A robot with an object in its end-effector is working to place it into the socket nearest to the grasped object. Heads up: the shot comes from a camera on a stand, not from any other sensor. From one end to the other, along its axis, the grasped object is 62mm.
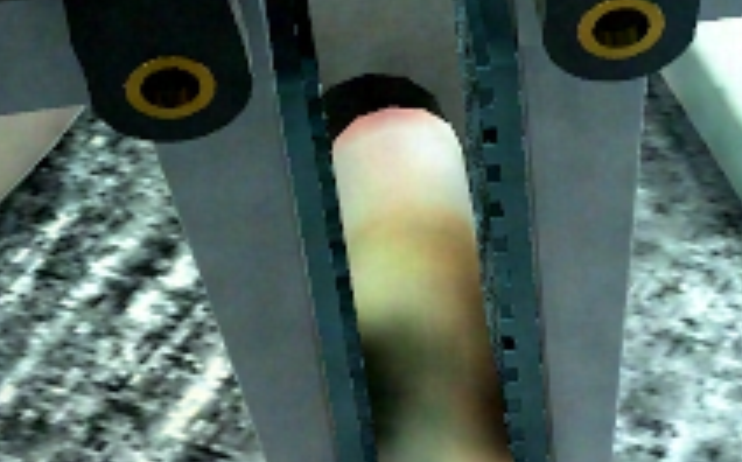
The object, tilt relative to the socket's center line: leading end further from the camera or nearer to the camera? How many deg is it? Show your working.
If it were straight, the object would be seen about 37° from end-on
It's seen about 42° from end-on
Its rear end leans 42 - 37 = 5° further from the camera, so its leading end points nearer to the camera
Answer: 5° nearer
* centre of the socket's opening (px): (374, 131)
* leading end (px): (394, 148)
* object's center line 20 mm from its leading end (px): (417, 292)
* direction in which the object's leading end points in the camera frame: [-0.19, -0.71, 0.68]
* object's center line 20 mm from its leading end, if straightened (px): (414, 280)
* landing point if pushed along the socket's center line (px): (390, 123)
